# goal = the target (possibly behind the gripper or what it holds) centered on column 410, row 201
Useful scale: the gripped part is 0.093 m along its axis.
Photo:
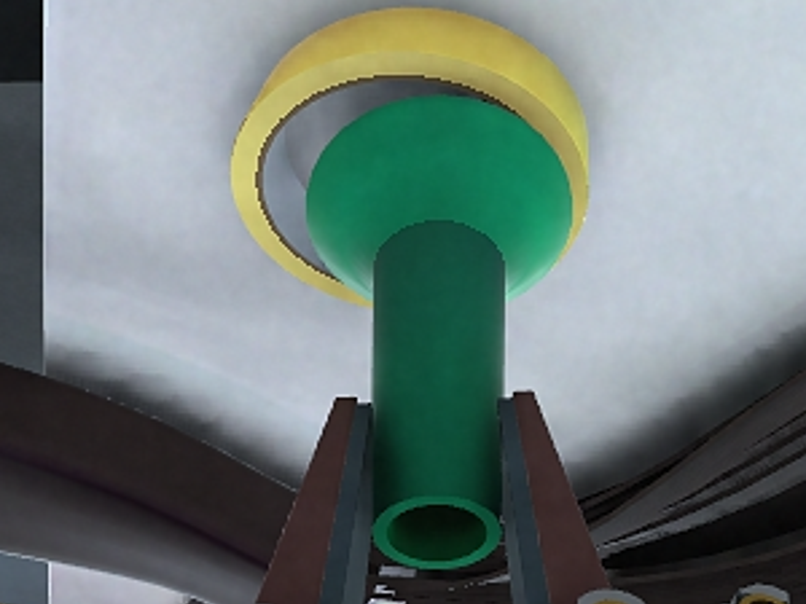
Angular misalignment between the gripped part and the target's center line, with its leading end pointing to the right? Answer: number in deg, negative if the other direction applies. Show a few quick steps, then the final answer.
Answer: Leading end at (439, 212)
50 mm back along its center line: (437, 350)
If it were straight, that would be at (430, 364)
The difference has a component of 5.2 px to the right
At about 4.6 px/mm, that's 5.2 / 4.6 = 1.1 mm
Its back end leans asin(1.1 / 50) = 1° that way, so its leading end points to the left
So: -1

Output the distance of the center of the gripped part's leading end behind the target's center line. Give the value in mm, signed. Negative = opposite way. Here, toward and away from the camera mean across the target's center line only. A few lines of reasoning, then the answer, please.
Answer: Leading end at (439, 212), target at (410, 201)
Gap along the axis ≈ 7.7 mm
Pushed straight in, it lands at (441, 193)
Its miss has a component of 10.5 px toward the viewer
Scale that way ≈ 2.81 px/mm
Offset = 10.5 / 2.81 = 3.7 mm
So: -3.7

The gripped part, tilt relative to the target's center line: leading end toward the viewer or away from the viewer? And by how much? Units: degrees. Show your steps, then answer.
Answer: If it were straight, the gripped part would be seen about 42° from end-on
It's seen about 37° from end-on
Its back end leans 42 - 37 = 5° toward the viewer, so its leading end points away from the viewer
So: Away, 5 degrees

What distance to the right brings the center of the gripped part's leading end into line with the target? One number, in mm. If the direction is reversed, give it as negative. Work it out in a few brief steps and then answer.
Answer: Leading end at (439, 212), target at (410, 201)
Gap along the axis ≈ 7.7 mm
Pushed straight in, it lands at (441, 193)
Its miss has a component of 30.2 px to the right
Scale that way ≈ 3.71 px/mm
Offset = 30.2 / 3.71 = 8.1 mm
So: -8.1
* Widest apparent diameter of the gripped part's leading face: 265 px
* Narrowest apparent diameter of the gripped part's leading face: 212 px
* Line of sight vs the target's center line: 41 degrees
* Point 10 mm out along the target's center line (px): (407, 226)
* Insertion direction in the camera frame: [0.01, -0.68, 0.73]
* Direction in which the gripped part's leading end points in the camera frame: [-0.02, -0.62, 0.79]
